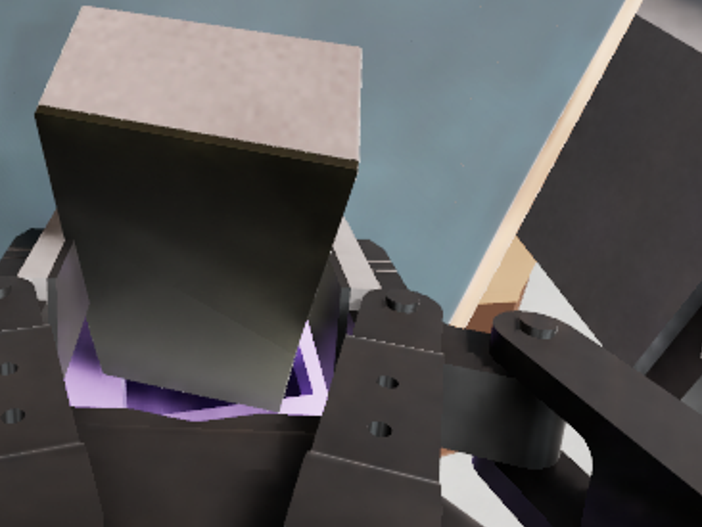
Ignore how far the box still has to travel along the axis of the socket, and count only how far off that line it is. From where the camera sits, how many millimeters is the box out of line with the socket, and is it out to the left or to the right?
3.5 mm, to the left
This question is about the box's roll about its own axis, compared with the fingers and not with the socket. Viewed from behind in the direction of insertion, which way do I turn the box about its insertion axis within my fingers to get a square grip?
Anticlockwise
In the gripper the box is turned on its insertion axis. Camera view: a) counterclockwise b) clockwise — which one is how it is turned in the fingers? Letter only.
b
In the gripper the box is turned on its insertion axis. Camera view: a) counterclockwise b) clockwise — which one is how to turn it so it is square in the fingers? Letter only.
a
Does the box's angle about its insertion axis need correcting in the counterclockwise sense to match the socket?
Yes.
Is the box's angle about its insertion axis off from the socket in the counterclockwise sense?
No.
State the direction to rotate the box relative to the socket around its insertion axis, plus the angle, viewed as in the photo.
counterclockwise, 20°
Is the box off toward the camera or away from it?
away
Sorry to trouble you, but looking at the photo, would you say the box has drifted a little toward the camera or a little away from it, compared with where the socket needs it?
away
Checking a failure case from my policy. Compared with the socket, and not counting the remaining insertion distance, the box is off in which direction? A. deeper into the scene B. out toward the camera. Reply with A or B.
A
